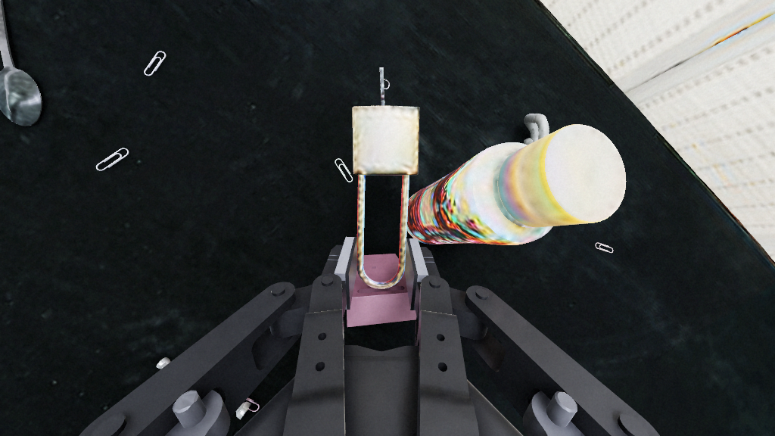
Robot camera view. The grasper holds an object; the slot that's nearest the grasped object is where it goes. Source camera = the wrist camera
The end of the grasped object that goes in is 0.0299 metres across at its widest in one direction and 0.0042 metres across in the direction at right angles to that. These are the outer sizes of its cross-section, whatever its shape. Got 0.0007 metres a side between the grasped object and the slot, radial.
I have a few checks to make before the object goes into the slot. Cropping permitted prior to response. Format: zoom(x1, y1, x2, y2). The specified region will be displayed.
zoom(260, 120, 540, 400)
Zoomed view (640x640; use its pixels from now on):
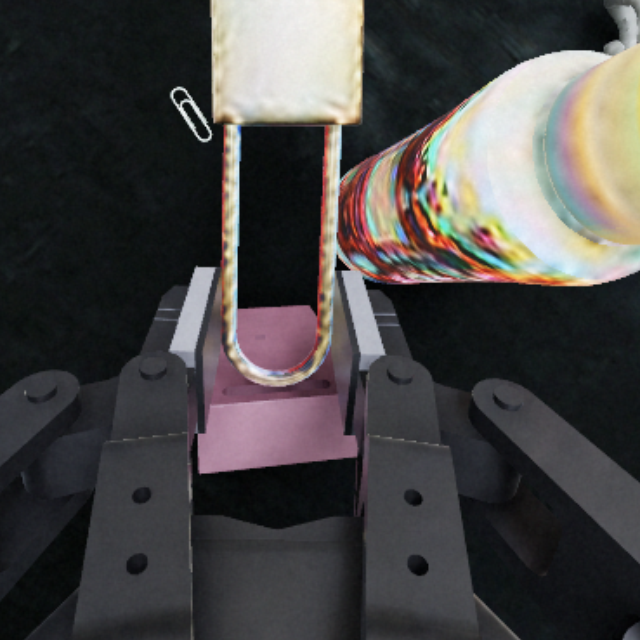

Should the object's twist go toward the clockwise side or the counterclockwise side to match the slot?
counterclockwise

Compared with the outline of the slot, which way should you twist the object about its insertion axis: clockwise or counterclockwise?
Twist it counterclockwise.

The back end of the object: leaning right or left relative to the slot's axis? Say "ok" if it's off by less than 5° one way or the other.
ok

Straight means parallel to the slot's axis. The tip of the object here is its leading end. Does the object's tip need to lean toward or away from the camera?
It needs to lean away from the camera.

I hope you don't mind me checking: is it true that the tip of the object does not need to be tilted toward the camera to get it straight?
Yes

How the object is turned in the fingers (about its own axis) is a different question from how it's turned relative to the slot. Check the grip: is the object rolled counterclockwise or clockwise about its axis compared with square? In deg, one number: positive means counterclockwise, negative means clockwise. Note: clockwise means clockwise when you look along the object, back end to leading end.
-2

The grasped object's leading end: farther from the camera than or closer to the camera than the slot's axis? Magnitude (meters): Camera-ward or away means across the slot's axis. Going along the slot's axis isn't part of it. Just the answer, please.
0.0054 m closer

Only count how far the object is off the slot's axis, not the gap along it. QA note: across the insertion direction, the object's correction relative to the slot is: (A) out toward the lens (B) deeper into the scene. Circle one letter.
B
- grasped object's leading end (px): [276, 385]
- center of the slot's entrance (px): [277, 387]
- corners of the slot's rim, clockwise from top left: [221, 387], [328, 378], [332, 387], [222, 397]
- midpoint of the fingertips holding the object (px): [276, 312]
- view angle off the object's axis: 65°
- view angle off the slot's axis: 62°
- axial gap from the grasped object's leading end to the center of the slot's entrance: 0.0035 m
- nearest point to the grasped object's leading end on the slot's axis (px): [277, 376]
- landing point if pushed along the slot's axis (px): [276, 397]
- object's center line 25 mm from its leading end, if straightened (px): [276, 298]
